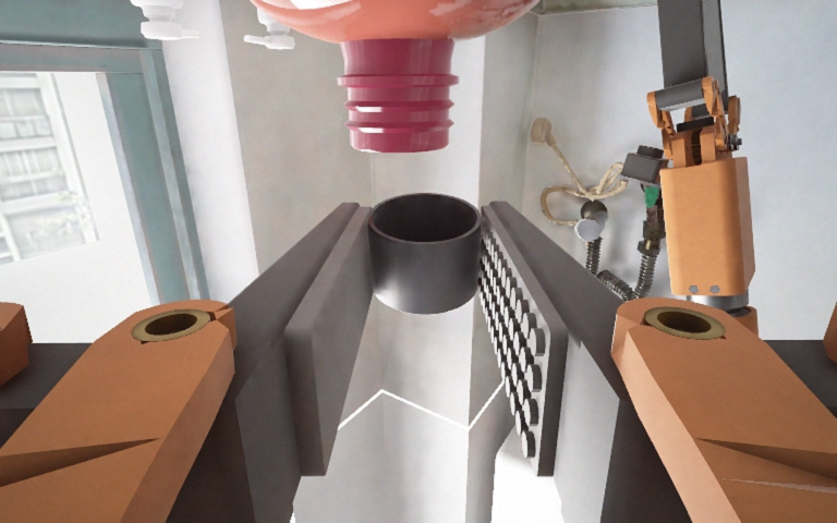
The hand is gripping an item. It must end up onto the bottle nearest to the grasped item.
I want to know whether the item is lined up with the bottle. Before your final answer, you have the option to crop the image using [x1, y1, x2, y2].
[280, 60, 570, 350]
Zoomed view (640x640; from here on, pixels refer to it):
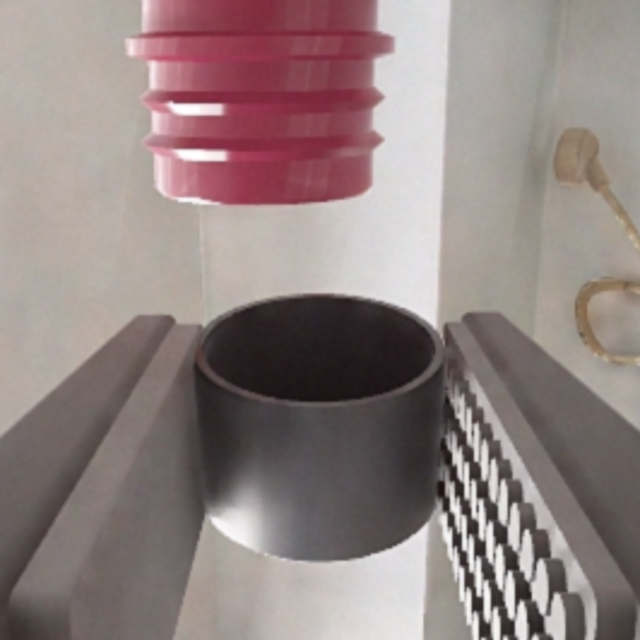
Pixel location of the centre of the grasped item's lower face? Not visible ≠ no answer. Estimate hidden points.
(319, 344)
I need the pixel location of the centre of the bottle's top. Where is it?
(265, 190)
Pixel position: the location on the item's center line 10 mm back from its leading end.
(318, 428)
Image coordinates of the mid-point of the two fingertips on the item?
(319, 415)
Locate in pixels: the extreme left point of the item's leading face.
(189, 345)
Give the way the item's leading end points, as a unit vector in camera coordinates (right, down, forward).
[0.00, -0.85, -0.53]
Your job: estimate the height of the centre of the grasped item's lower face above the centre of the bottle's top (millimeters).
14.4 mm
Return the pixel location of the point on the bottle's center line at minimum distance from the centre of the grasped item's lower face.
(268, 327)
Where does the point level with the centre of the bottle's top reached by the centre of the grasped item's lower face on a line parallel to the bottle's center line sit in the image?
(318, 199)
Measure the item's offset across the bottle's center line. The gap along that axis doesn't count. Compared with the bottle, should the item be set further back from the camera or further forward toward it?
Further back
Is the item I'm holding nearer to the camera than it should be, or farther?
It's nearer than it should be.
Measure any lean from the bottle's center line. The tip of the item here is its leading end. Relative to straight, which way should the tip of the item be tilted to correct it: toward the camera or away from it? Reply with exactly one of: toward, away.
away
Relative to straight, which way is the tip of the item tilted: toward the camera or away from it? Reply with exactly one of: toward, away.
toward
